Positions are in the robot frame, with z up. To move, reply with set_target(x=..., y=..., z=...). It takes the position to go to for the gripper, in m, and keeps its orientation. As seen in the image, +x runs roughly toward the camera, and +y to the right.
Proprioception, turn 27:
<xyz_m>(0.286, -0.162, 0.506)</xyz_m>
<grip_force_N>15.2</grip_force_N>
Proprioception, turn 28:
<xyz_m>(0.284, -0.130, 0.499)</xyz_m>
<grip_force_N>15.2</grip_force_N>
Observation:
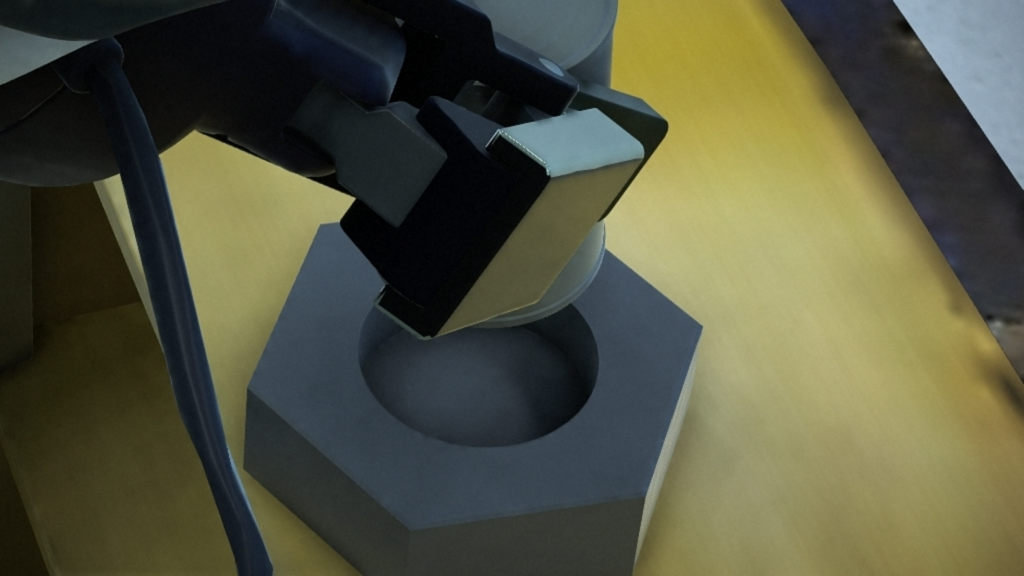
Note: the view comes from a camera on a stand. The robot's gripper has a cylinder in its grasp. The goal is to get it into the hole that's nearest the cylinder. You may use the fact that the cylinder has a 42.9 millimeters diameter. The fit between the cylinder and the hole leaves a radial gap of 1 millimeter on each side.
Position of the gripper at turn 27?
(0.286, -0.162, 0.506)

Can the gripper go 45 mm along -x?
set_target(x=0.239, y=-0.130, z=0.499)

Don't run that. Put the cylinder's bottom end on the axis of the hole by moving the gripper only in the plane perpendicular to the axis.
set_target(x=0.289, y=-0.129, z=0.499)
